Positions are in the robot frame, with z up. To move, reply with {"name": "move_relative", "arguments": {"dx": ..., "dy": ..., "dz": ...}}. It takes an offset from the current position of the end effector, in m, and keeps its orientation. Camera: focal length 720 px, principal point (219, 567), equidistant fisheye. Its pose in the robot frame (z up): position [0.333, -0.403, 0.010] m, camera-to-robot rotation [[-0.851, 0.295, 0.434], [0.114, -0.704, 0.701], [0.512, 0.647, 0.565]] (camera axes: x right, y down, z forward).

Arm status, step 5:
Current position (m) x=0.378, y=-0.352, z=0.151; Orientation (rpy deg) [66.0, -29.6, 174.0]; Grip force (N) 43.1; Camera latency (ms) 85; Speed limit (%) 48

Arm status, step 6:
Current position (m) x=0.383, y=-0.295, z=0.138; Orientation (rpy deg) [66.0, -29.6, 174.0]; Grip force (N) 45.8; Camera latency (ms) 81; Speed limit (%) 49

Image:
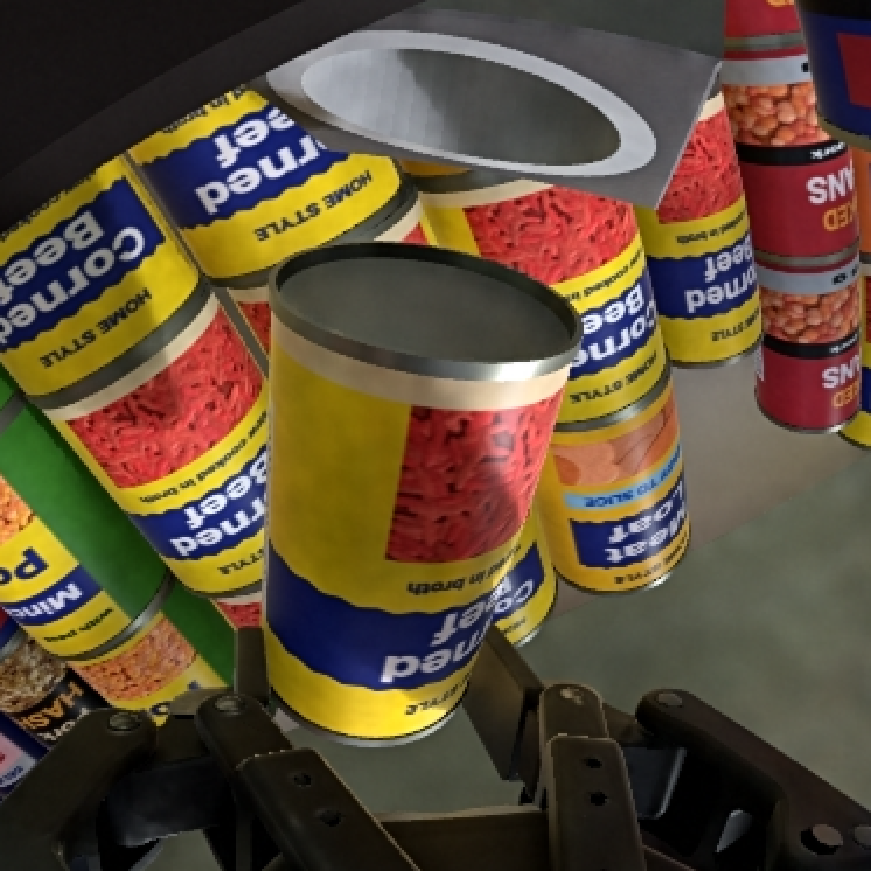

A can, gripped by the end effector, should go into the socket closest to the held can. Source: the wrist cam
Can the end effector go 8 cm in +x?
{"name": "move_relative", "arguments": {"dx": 0.080, "dy": 0.000, "dz": 0.000}}

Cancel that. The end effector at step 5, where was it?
x=0.378, y=-0.352, z=0.151
